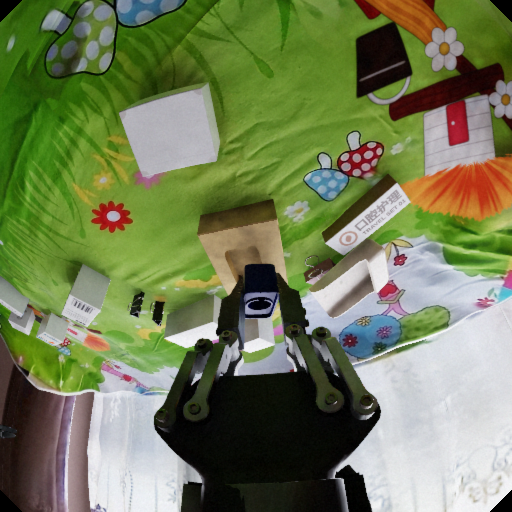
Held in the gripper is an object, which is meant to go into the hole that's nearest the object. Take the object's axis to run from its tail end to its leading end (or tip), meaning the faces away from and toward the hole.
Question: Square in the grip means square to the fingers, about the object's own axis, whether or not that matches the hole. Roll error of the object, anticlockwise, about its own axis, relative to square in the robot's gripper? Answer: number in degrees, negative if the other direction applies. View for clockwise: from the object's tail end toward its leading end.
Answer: -10.5

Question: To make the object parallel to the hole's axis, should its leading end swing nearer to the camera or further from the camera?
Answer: further

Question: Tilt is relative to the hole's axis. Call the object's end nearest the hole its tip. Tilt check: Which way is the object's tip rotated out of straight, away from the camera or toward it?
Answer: The tip is rotated 6.3° toward the camera.

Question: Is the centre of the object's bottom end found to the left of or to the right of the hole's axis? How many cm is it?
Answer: right, 0.80 cm

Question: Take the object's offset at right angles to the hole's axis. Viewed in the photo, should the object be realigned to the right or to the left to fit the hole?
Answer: Left

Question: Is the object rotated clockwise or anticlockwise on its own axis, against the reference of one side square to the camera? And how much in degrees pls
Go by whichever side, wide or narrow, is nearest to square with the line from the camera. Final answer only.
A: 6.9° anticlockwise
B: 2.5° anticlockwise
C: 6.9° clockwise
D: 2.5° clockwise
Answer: C

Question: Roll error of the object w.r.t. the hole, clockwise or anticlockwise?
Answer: clockwise

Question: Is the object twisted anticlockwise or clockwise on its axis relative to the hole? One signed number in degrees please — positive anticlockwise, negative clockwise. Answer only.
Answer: -15.1
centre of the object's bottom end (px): (257, 278)
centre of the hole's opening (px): (246, 268)
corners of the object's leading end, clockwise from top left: (243, 262), (275, 262), (268, 292), (242, 292)
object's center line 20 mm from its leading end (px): (259, 301)
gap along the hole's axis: 1.18 cm
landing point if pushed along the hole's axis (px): (256, 267)
